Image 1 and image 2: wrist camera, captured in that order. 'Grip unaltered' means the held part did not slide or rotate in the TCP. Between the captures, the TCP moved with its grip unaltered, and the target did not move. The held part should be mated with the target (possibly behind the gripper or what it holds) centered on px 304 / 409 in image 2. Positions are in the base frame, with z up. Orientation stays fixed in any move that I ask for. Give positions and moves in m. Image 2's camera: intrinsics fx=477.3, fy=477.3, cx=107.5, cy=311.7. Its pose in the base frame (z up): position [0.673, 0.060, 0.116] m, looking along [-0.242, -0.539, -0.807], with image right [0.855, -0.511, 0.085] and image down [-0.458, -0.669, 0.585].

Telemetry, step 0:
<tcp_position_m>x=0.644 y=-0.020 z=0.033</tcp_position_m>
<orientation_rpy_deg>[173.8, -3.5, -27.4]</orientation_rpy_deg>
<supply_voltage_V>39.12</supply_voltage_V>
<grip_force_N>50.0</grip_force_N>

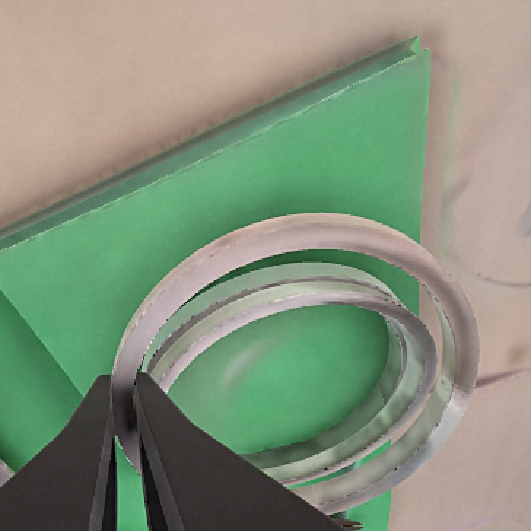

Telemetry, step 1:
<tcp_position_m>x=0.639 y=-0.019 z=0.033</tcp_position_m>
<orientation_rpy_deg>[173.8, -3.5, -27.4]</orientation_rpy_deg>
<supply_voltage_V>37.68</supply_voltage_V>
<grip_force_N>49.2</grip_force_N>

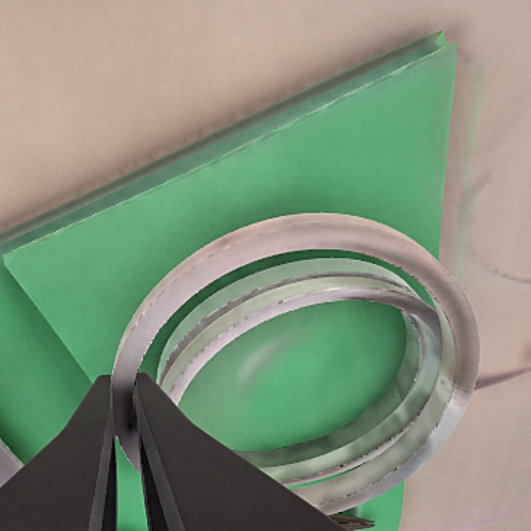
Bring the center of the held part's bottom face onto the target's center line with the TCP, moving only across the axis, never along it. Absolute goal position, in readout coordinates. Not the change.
x=0.640 y=-0.043 z=0.033
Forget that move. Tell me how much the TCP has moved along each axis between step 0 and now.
x=-0.005 y=0.001 z=0.000
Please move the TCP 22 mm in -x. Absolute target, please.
x=0.617 y=-0.019 z=0.033
